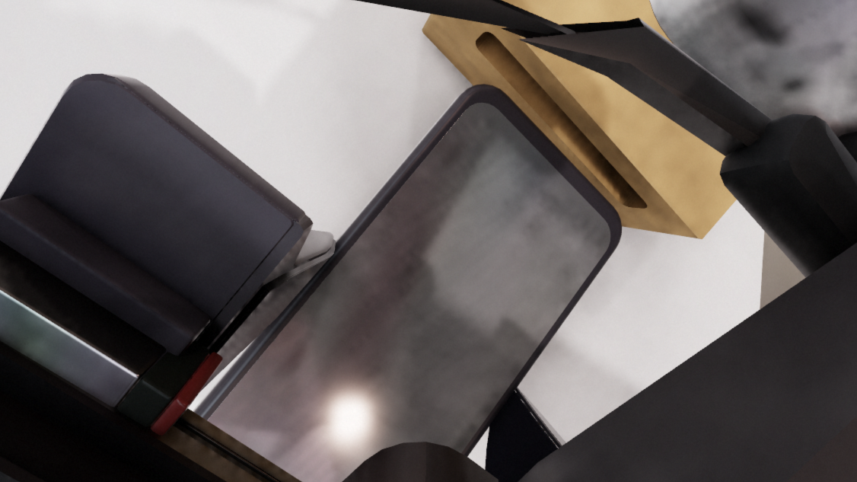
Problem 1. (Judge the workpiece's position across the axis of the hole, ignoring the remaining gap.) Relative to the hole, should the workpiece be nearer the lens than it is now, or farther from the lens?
Nearer

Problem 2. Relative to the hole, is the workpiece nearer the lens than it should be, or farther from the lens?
Farther

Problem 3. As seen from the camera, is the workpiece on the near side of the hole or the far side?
far

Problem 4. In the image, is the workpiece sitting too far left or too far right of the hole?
Right

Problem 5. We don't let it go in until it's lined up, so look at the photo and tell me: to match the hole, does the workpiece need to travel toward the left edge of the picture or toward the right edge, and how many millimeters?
Toward the left edge, 4.0 mm

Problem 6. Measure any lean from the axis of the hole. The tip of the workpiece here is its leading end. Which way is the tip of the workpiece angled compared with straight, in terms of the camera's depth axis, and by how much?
Away from the camera, 8°

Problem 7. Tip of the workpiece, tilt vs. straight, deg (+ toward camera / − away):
-8°

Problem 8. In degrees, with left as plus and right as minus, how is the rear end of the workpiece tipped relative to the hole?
-3°

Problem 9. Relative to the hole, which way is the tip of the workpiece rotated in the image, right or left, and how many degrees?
Left, 3 degrees
